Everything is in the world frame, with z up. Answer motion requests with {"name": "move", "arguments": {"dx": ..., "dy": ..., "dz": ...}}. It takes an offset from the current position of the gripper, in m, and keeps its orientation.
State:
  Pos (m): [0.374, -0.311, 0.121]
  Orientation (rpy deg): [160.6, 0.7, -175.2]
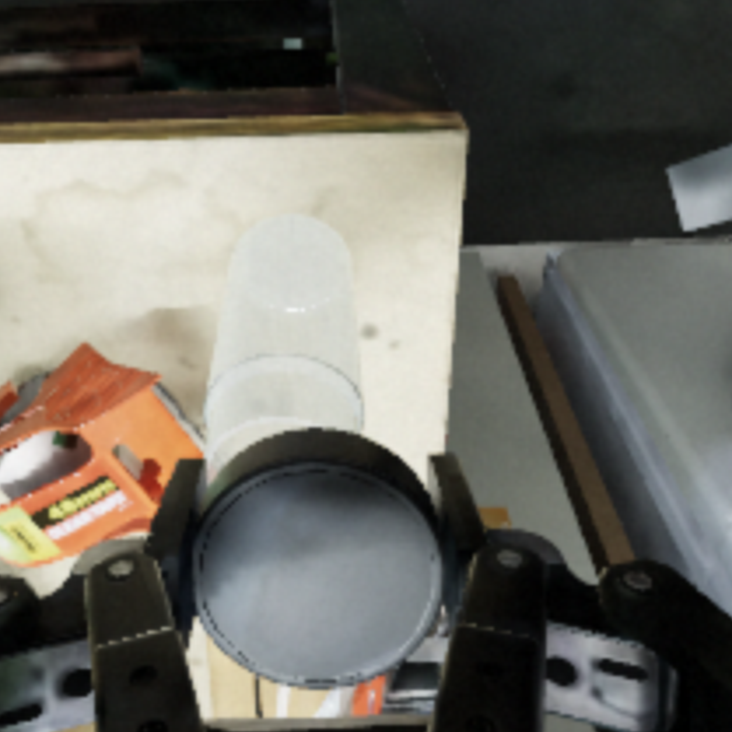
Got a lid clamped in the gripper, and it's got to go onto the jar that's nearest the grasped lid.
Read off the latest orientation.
[160.6, 0.7, -175.2]
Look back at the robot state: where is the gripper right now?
[0.374, -0.311, 0.121]
